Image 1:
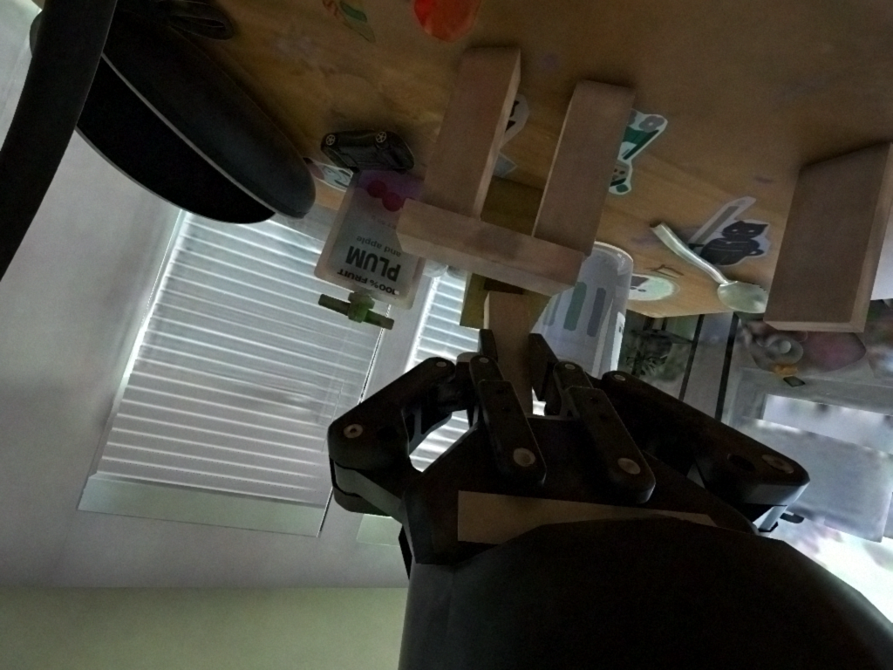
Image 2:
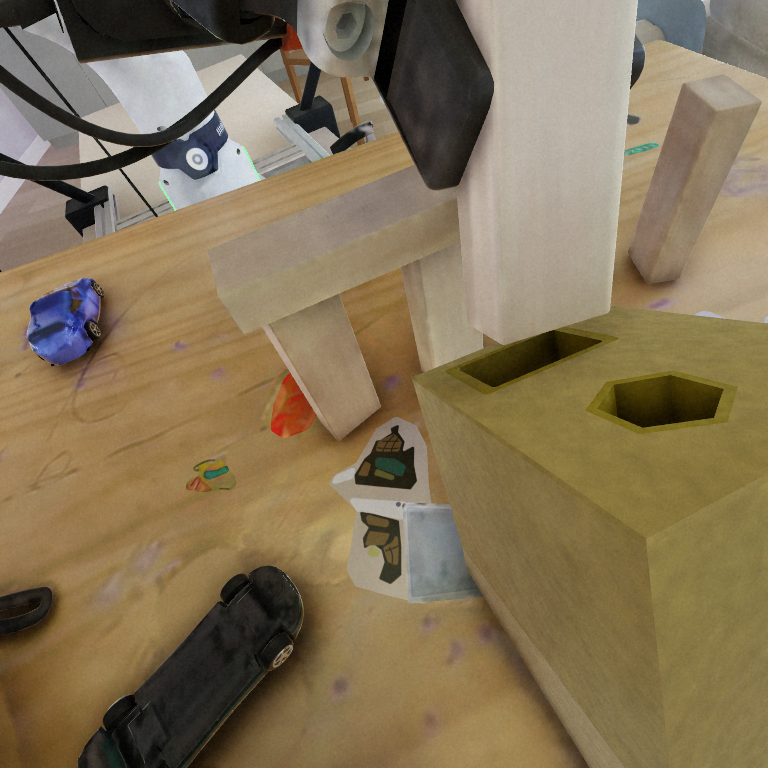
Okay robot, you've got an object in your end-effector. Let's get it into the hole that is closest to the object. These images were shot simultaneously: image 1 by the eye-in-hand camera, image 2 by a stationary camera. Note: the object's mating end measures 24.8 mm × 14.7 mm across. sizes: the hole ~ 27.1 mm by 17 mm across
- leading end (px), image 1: x=505, y=298
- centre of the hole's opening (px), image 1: x=506, y=284
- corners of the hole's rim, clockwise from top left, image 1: x=488, y=270, x=531, y=278, x=522, y=296, x=482, y=289
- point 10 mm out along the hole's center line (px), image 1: x=505, y=295
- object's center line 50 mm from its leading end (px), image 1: x=506, y=373
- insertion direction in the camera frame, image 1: [0.14, -0.81, 0.57]
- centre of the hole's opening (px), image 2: x=526, y=355
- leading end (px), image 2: x=535, y=319
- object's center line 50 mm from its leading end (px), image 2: x=537, y=12
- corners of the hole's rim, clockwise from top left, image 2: x=456, y=368, x=552, y=329, x=604, y=340, x=493, y=387
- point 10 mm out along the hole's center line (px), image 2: x=518, y=313
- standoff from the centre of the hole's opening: 9 mm
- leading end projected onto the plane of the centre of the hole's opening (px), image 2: x=542, y=357
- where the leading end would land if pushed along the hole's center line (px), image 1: x=506, y=288
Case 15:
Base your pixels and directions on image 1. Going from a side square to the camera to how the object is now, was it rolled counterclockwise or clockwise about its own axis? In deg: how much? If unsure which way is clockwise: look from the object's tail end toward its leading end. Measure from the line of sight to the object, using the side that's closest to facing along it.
clockwise, 16°
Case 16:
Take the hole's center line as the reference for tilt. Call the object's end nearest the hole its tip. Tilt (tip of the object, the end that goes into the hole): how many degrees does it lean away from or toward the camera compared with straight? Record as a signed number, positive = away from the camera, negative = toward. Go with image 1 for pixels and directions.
-11°
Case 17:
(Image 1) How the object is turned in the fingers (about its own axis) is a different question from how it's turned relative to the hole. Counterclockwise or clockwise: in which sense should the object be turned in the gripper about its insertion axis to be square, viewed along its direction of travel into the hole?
Counterclockwise
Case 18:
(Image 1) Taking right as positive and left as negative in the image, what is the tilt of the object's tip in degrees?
-2°
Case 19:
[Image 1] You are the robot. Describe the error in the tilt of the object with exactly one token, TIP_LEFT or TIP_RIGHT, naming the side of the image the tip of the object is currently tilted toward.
TIP_LEFT
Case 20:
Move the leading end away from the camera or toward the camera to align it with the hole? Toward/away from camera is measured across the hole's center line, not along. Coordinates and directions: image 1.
toward
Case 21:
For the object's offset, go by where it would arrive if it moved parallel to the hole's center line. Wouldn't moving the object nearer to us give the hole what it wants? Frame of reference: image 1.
Yes
